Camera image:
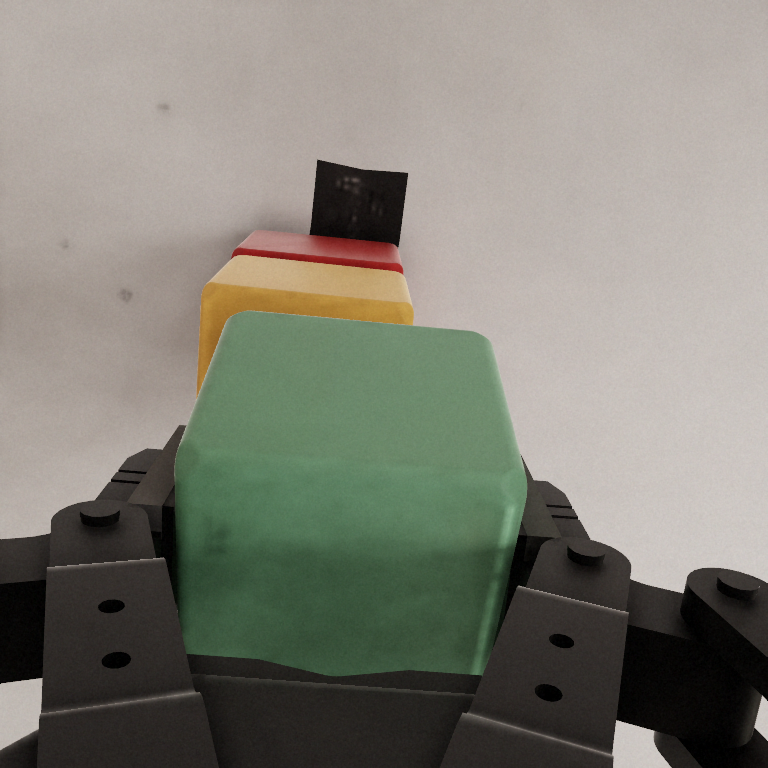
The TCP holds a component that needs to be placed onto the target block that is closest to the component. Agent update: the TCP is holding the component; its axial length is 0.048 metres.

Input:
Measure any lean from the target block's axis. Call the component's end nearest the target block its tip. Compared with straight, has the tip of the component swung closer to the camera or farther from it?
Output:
closer
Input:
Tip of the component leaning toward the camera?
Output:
Yes
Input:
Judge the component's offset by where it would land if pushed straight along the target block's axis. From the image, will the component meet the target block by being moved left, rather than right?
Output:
Yes
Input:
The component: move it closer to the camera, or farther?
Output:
Farther
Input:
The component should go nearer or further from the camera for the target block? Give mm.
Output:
Further, 5.2 mm.
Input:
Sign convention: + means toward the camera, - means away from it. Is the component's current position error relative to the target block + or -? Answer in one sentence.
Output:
The error is +.
